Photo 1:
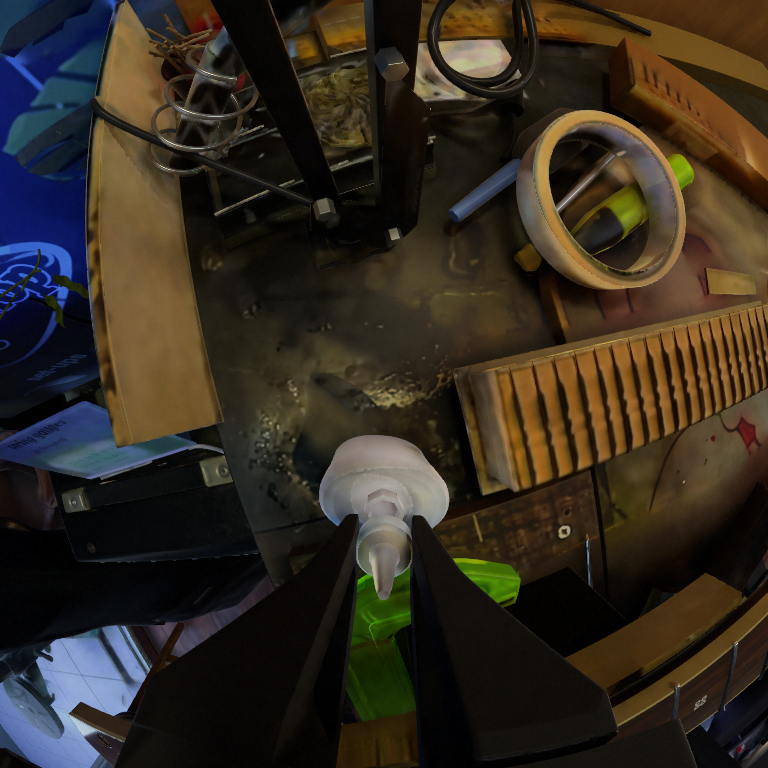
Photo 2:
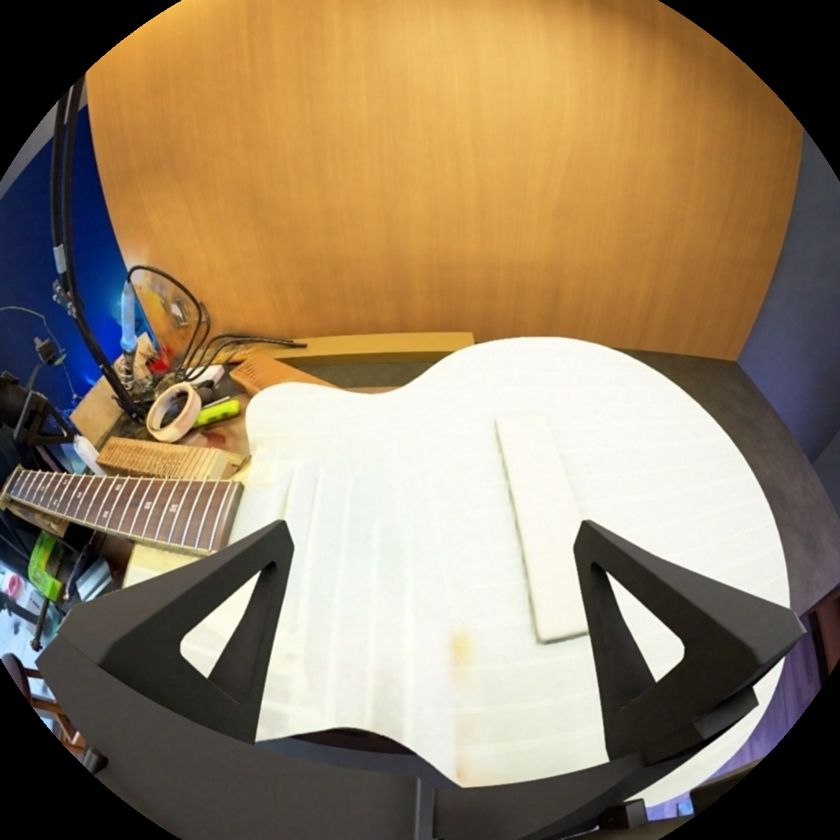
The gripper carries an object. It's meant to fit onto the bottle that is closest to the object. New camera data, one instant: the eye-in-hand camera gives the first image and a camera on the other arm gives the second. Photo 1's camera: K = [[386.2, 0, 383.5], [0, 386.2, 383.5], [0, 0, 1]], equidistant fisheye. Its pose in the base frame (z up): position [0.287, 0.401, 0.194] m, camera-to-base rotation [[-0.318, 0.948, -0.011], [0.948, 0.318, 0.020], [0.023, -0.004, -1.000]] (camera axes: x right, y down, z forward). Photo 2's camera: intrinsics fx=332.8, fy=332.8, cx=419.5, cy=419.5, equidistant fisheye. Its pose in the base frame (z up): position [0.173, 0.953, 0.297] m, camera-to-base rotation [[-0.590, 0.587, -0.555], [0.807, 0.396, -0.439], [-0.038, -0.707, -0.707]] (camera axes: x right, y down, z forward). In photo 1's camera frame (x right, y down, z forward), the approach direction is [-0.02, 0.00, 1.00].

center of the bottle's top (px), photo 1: (384, 514)
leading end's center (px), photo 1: (384, 540)
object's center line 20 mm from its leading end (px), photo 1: (384, 567)
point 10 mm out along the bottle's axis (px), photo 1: (384, 526)
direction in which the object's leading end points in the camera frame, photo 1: [0.01, 0.06, 1.00]
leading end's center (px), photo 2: (71, 439)
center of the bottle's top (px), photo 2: (75, 437)
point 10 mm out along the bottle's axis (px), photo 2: (71, 432)
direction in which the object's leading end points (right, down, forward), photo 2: [0.05, 0.75, 0.66]
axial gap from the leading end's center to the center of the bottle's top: 2.1 mm
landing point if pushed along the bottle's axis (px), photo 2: (72, 440)
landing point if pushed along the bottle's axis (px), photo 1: (384, 538)
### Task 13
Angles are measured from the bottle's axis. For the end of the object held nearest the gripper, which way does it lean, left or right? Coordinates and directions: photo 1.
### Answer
left
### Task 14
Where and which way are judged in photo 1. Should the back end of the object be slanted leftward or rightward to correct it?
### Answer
It should be slanted rightward.
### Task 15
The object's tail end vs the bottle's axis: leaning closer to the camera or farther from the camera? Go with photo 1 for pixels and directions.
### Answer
closer
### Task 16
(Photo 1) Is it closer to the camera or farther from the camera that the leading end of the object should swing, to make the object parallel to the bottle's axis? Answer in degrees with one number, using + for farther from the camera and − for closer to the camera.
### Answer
-3
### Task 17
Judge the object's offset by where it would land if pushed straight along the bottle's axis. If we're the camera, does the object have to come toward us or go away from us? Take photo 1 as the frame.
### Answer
toward us
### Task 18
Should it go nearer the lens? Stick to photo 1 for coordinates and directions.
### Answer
Yes
